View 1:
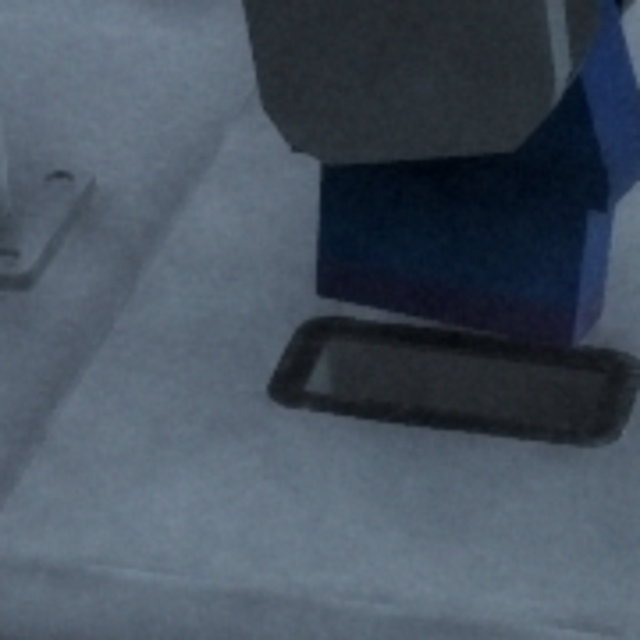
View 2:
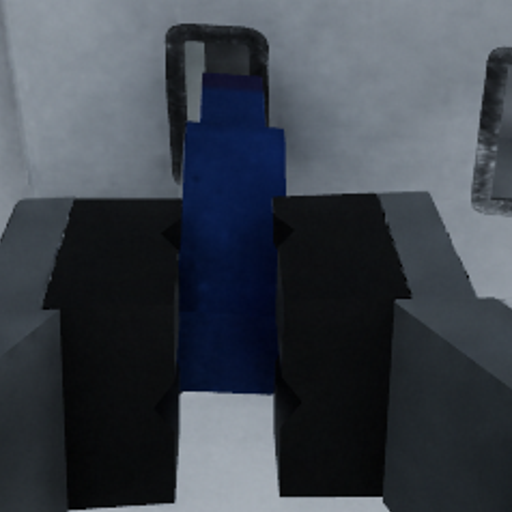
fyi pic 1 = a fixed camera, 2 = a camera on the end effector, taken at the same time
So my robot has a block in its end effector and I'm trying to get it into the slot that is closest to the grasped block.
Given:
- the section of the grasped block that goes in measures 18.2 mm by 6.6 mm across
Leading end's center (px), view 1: (459, 306)
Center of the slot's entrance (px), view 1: (455, 379)
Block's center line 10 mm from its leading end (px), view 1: (470, 164)
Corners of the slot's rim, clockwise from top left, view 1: (328, 332), (608, 366), (589, 427), (300, 392)
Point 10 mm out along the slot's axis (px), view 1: (456, 249)
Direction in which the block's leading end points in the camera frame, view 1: [-0.10, 0.90, 0.42]
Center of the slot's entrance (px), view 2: (218, 113)
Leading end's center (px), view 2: (224, 139)
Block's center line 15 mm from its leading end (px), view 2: (225, 244)
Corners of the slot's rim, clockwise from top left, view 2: (181, 40), (248, 44), (251, 180), (190, 176)
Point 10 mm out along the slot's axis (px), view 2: (201, 171)
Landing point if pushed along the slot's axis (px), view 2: (230, 113)
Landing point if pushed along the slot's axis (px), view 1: (458, 367)
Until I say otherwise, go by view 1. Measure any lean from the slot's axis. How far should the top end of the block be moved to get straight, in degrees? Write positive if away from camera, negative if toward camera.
-9°
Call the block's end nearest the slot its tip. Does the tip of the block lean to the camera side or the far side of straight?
It leans to the camera side, by 9°.
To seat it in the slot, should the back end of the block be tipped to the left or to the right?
left
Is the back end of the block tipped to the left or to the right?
right
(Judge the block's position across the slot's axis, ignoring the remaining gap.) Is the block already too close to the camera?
No
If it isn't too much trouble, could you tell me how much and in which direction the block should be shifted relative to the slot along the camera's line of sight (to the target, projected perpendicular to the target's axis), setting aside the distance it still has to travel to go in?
1.5 mm toward the camera
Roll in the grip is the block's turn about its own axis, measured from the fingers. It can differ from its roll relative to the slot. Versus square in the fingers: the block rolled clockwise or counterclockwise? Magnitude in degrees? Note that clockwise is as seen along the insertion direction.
5 deg clockwise
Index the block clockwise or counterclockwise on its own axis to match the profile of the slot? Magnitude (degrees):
8 deg counterclockwise
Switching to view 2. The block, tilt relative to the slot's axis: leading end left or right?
Left
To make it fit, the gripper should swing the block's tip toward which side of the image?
Right
